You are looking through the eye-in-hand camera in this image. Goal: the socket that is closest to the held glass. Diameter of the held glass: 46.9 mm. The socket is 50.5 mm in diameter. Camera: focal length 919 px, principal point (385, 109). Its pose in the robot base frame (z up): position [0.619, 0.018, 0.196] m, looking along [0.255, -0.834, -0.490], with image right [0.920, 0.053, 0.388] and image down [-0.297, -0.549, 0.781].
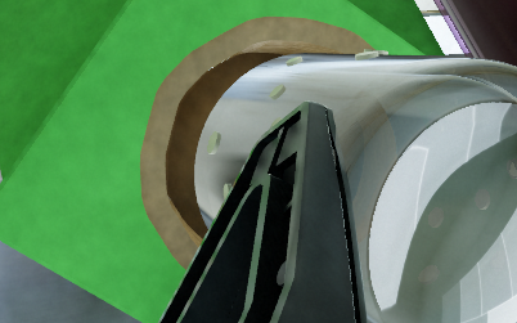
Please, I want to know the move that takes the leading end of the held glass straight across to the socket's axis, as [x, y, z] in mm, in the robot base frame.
[0.0, 0.0, 0.0]
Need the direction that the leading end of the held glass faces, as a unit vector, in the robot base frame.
[-0.18, -0.70, -0.69]
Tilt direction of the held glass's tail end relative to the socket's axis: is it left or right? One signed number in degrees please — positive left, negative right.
-13
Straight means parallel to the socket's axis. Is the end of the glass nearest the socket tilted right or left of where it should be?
left
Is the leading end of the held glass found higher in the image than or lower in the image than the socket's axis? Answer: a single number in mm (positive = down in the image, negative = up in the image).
0.0
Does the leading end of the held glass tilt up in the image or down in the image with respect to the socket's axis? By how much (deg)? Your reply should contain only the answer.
Up, 6°
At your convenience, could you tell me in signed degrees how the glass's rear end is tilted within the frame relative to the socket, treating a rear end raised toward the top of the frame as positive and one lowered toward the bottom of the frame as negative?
-6°
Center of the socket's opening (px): (289, 161)
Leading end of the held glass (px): (302, 165)
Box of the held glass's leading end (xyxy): [192, 54, 400, 275]
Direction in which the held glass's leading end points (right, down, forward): [-0.47, -0.10, 0.88]
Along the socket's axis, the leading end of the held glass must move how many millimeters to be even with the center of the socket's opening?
Hard to tell from nearly end-on: about 7 to 27 mm. A look from the side would settle it.
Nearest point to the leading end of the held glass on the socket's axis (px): (302, 165)
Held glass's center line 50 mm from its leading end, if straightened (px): (365, 185)
